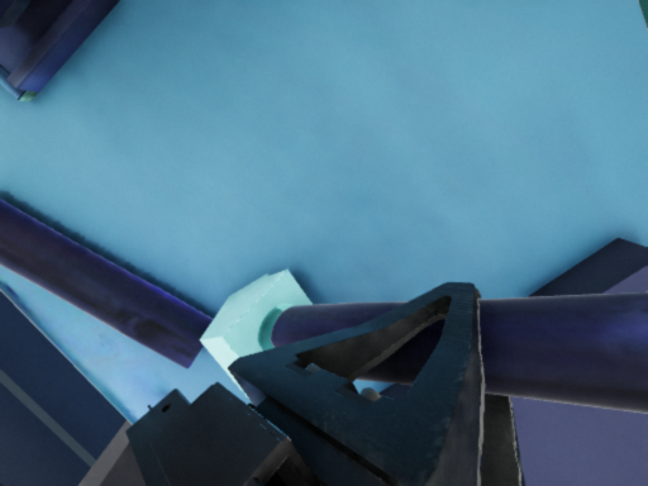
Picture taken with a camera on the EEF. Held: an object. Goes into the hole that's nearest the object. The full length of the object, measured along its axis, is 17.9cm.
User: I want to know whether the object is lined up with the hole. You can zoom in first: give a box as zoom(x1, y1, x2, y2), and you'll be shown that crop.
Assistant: zoom(140, 106, 520, 486)
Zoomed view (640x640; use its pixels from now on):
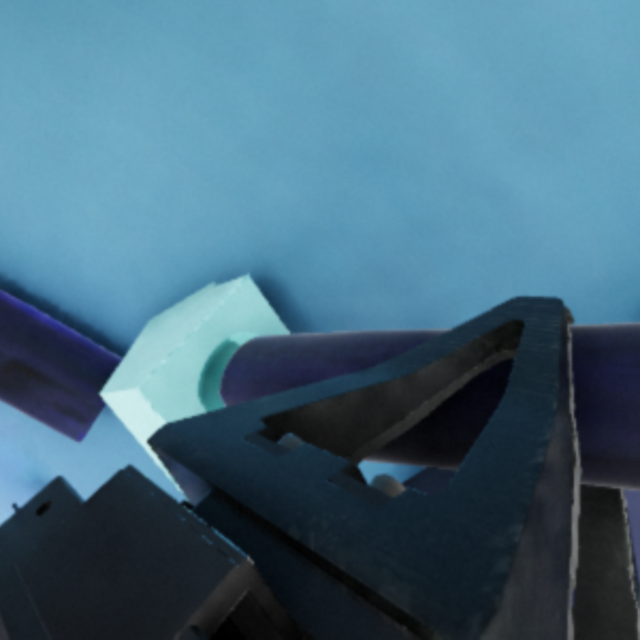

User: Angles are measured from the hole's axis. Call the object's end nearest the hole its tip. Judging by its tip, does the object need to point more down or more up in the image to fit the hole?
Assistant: down

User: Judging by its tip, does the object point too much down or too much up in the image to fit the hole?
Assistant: up

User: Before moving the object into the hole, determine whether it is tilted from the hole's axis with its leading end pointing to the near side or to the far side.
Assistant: near side

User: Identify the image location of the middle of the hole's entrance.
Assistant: (248, 391)

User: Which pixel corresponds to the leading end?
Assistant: (258, 389)

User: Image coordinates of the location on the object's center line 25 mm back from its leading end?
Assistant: (317, 392)

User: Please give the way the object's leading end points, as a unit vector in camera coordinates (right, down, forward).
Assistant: [-0.75, 0.16, 0.64]

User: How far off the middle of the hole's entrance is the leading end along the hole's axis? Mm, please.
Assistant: 6 mm

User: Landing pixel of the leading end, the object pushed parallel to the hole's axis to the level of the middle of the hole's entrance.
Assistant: (247, 391)
